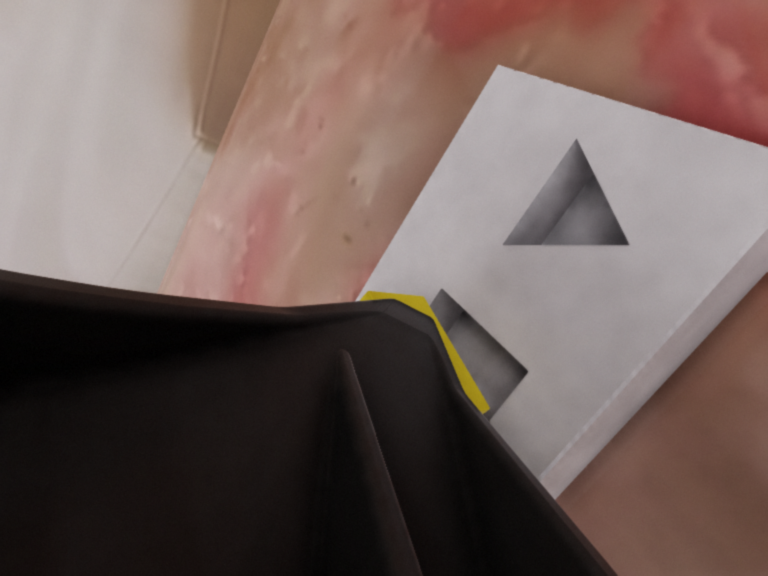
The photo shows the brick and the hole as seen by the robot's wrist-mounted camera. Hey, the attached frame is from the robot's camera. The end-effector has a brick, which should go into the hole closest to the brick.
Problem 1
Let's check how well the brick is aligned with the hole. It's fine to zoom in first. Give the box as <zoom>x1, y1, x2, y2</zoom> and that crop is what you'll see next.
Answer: <zoom>250, 156, 670, 576</zoom>
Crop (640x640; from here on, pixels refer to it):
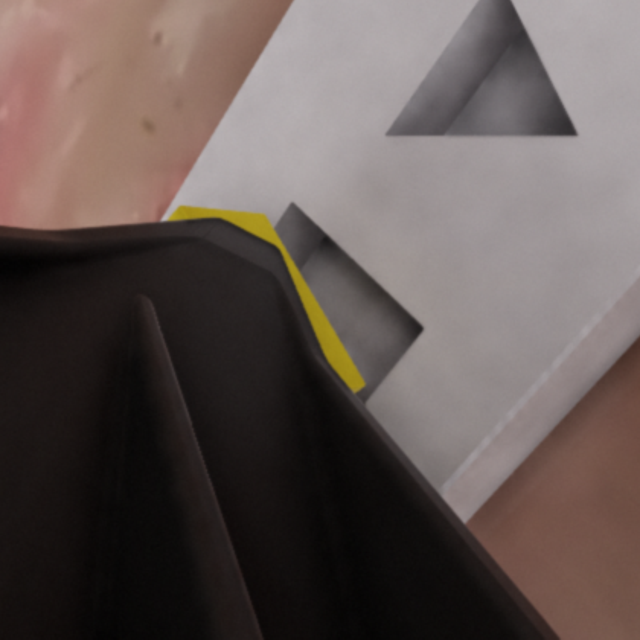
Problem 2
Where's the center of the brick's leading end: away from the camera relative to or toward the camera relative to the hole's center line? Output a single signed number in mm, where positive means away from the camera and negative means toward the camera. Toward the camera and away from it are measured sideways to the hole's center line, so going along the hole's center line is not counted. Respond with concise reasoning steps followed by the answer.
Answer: Leading end at x=249, y=347, hole at x=295, y=335
Gap along the axis ≈ 6.5 mm
Pushed straight in, it lands at x=274, y=349
Its miss has a component of 19.4 px away from the camera
Scale that way ≈ 4.59 px/mm
Offset = 19.4 / 4.59 = 4.2 mm
Answer: 4.2
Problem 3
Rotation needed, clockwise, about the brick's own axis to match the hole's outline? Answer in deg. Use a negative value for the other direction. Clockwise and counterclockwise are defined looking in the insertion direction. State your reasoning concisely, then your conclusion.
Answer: Across its leading end, its midline runs from x=209, y=269 to x=295, y=436
Matched to the hole, that would run from x=197, y=285 to x=311, y=420
So it's rolled about 15° clockwise
Answer: -15
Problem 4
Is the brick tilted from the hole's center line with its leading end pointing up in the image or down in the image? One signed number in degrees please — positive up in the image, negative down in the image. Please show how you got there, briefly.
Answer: Leading end at x=249, y=347
10 mm back along its center line: x=206, y=351
If it were straight, that would be at x=206, y=343
The difference has a component of 8.1 px down in the image
At about 6.57 px/mm, that's 8.1 / 6.57 = 1.2 mm
Its rear end leans asin(1.2 / 10) = 7° that way, so its leading end points up in the image
Answer: 7
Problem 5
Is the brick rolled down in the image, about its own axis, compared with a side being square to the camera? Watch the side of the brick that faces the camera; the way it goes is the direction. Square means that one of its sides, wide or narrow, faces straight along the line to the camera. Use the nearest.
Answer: No
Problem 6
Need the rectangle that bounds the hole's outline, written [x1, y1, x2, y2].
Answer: [198, 200, 425, 486]
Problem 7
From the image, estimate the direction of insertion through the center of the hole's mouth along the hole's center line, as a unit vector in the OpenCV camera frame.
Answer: [0.71, 0.20, 0.67]
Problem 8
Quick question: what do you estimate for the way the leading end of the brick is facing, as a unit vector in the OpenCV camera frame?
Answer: [0.71, 0.08, 0.70]
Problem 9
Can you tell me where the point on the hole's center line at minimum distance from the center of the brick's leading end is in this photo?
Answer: x=270, y=332
